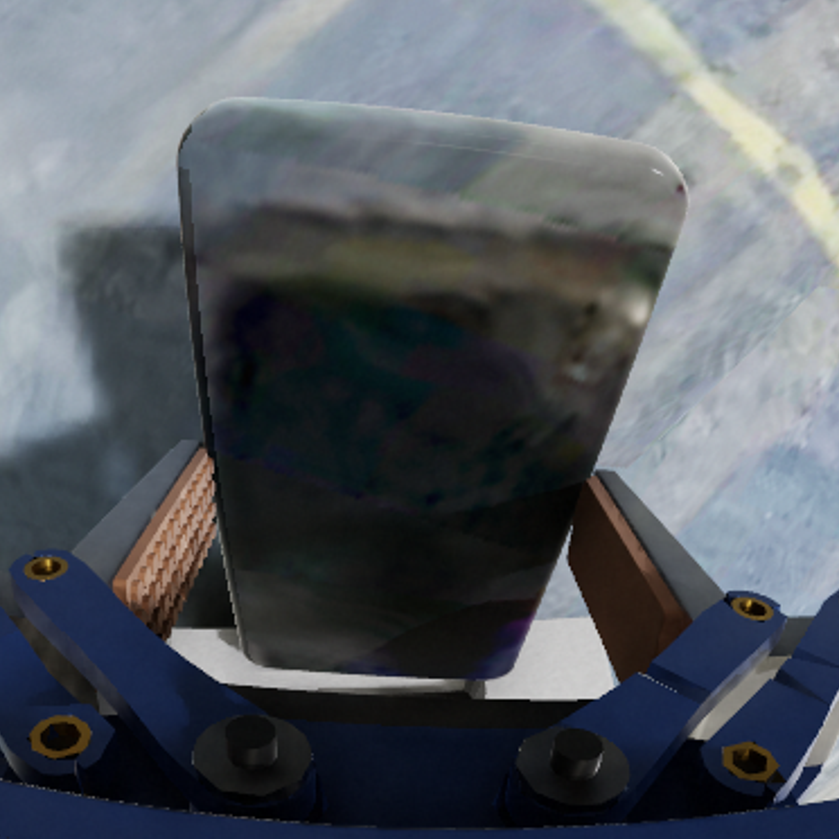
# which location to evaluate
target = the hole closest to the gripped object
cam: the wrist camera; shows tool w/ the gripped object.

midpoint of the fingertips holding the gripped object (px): [396, 484]
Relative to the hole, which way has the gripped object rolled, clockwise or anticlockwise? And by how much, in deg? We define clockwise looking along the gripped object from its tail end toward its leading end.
clockwise, 6°
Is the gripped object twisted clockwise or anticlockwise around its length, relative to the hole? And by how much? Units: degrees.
clockwise, 6°
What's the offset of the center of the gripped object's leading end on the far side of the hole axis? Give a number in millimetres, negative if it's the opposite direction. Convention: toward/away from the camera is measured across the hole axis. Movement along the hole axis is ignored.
6
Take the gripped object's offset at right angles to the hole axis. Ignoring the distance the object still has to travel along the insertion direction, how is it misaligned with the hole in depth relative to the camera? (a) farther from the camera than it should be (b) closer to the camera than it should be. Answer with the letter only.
a
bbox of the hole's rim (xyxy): [211, 664, 488, 712]
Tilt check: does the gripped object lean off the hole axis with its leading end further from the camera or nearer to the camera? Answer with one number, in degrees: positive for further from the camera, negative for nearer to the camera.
-4
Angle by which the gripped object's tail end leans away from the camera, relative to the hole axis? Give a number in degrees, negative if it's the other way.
4
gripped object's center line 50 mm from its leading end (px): [387, 567]
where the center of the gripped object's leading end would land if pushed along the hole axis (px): [376, 672]
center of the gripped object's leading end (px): [377, 665]
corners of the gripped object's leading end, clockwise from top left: [260, 643], [494, 657], [496, 683], [256, 669]
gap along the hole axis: 6 mm
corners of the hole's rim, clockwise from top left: [212, 671], [482, 664], [488, 704], [211, 712]
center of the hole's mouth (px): [349, 690]
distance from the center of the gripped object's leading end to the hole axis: 10 mm
